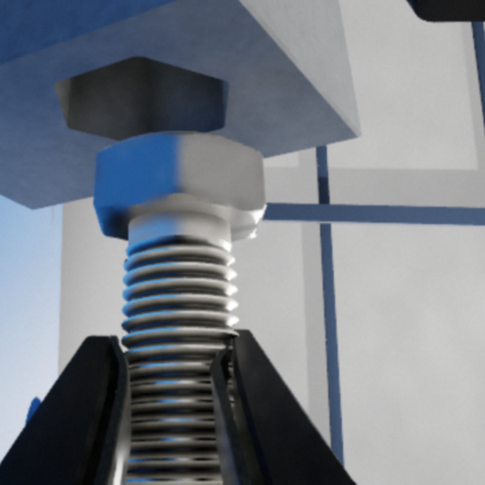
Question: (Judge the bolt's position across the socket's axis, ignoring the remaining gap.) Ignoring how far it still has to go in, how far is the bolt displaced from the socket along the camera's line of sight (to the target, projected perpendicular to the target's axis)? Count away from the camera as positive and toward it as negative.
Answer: -3.3 mm
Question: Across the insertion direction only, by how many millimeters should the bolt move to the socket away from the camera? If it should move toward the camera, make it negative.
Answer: +3.3 mm
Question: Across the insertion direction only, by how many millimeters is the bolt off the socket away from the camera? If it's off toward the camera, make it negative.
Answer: -3.3 mm
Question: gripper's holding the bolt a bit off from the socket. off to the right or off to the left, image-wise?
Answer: to the right
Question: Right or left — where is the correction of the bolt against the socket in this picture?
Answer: Left
